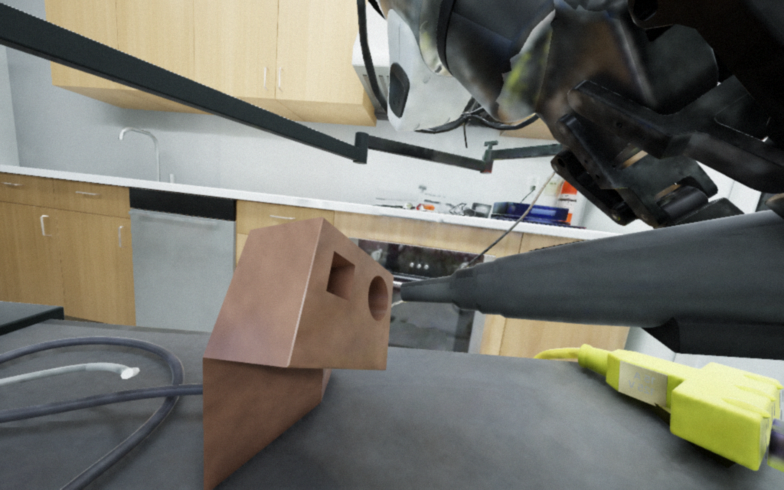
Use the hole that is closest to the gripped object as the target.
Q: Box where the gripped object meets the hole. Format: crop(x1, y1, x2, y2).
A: crop(320, 190, 590, 460)
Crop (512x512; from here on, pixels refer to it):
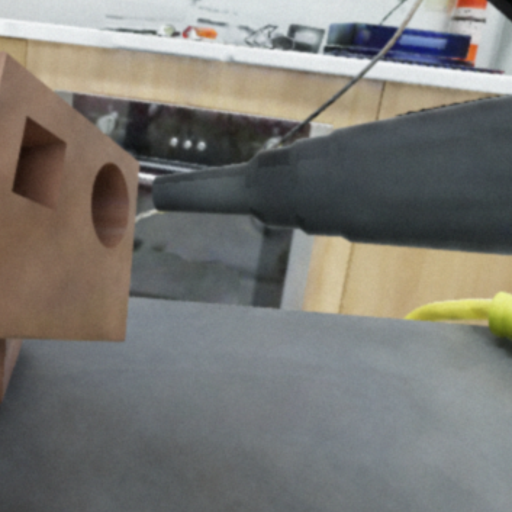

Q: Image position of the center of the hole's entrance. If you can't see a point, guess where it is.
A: (111, 204)

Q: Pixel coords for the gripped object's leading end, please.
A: (158, 193)

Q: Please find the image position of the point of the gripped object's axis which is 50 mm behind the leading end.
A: (347, 183)

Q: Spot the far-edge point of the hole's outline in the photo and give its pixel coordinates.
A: (129, 203)

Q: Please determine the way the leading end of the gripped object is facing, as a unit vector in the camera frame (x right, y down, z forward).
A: [-0.92, 0.12, 0.38]

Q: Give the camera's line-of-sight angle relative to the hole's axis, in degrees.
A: 63.3°

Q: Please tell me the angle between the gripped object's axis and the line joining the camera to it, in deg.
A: 69.5°

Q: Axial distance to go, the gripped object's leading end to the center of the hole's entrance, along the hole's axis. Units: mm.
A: 16.0 mm

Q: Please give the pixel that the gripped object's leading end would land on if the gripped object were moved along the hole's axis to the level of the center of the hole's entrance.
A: (108, 195)

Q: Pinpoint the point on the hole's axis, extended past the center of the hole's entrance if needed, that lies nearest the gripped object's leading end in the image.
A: (161, 203)

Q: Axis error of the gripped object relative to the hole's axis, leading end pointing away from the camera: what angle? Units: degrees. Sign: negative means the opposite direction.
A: -0.7

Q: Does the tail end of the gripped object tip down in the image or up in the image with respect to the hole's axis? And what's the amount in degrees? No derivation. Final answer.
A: up, 1.4°

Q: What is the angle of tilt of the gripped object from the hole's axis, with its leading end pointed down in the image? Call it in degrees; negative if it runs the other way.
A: 1.4
